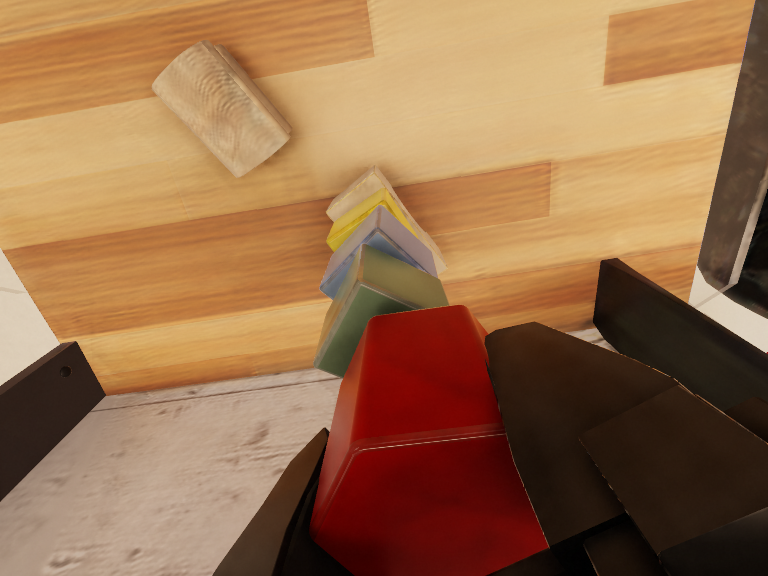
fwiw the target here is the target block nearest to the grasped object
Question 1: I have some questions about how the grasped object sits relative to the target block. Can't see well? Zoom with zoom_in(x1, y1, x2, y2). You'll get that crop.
zoom_in(110, 116, 570, 576)
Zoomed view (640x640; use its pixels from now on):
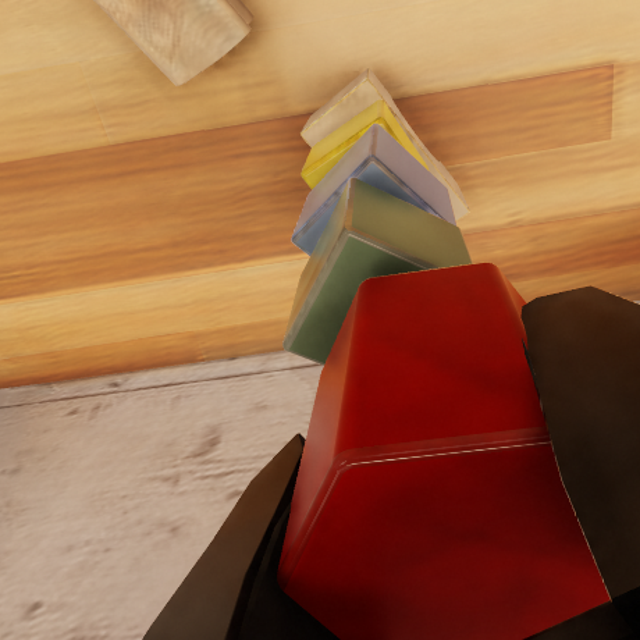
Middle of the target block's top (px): (380, 322)
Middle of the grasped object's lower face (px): (438, 360)
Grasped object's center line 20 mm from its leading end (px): (452, 442)
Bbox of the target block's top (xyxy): [278, 225, 487, 403]
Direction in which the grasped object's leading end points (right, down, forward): [0.01, -0.36, 0.93]
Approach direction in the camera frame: [-0.02, -0.41, 0.91]
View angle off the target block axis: 34°
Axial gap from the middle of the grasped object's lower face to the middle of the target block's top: 7 mm
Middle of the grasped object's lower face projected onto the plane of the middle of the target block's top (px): (434, 339)
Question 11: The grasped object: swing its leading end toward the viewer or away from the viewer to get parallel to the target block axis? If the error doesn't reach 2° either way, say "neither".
Toward
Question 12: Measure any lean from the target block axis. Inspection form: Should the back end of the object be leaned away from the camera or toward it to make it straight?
The back end should be leaned 3° away from the camera.
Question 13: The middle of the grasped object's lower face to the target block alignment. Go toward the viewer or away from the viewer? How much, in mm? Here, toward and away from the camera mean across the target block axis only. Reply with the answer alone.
5 mm toward
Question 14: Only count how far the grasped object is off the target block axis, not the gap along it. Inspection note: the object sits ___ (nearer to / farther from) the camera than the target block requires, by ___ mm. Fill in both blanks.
Farther from, 5 mm
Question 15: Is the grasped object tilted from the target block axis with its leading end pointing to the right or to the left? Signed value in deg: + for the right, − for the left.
1
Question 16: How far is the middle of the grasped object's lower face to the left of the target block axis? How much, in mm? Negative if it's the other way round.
-10
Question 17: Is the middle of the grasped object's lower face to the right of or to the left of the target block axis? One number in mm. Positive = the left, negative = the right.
-10
